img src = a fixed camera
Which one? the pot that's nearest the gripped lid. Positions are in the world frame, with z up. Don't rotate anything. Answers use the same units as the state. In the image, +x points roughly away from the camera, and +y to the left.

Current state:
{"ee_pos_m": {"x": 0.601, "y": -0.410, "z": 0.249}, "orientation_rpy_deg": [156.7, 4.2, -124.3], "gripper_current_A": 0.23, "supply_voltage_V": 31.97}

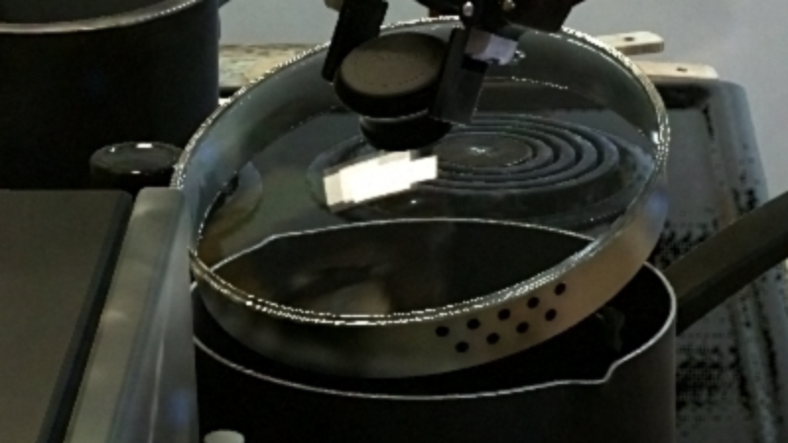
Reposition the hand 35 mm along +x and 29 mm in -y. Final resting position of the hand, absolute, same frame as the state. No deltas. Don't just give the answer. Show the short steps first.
Now at {"x": 0.601, "y": -0.410, "z": 0.249}
Move by {"x": 0.035, "y": -0.029, "z": 0.000}
x: 0.601 + 0.035 = 0.636
y: -0.410 - 0.029 = -0.439
z: 0.249 + 0.000 = 0.249
So: {"x": 0.636, "y": -0.439, "z": 0.249}
